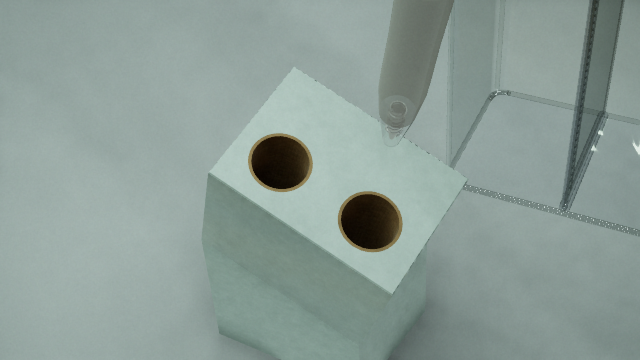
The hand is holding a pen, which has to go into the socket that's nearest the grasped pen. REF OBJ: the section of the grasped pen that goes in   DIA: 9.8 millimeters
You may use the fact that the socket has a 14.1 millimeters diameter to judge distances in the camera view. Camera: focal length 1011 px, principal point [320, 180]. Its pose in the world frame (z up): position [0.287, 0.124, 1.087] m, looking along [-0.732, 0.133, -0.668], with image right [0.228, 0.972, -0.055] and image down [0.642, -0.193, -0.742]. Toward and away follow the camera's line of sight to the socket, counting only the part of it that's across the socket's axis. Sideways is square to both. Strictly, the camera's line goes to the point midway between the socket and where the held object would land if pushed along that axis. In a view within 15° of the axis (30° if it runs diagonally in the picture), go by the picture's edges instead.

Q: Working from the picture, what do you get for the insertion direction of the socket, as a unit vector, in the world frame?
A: [-0.43, -0.10, -0.90]
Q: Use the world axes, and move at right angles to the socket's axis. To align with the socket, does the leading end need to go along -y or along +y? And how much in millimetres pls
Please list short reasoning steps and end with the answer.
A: Move right ≈ 3.7 mm, along [0.52, 0.78, -0.33]
Move to the far side ≈ -6.0 mm, along [-0.74, 0.61, 0.29]
y: 3.7 × 0.78 + -6.0 × 0.61 = -0.8 mm
Answer: 0.8 mm -y
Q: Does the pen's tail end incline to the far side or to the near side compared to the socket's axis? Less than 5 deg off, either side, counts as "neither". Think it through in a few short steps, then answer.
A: Leading end at [390, 140]
30 mm back along its center line: [409, 62]
If it were straight, that would be at [423, 70]
The difference has a component of 1.3 px to the far side
At about 4.46 px/mm, that's 1.3 / 4.46 = 0.3 mm
Its tail end leans asin(0.3 / 30) = 1° that way, so its leading end points to the near side
Answer: neither
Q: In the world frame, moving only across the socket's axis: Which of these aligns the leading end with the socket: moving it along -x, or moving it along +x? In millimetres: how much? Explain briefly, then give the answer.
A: Move right ≈ 3.7 mm, along [0.52, 0.78, -0.33]
Move to the far side ≈ -6.0 mm, along [-0.74, 0.61, 0.29]
x: 3.7 × 0.52 + -6.0 × -0.74 = 6.4 mm
Answer: 6.4 mm +x
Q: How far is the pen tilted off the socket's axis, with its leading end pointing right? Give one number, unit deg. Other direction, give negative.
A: 6
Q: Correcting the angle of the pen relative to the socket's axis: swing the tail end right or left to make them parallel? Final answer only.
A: right
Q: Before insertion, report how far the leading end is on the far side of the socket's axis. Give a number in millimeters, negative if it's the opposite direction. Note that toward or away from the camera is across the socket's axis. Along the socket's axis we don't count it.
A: 6.0
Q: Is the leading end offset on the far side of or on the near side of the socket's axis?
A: far side
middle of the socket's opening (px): [370, 221]
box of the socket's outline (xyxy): [341, 194, 399, 249]
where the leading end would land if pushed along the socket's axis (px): [366, 194]
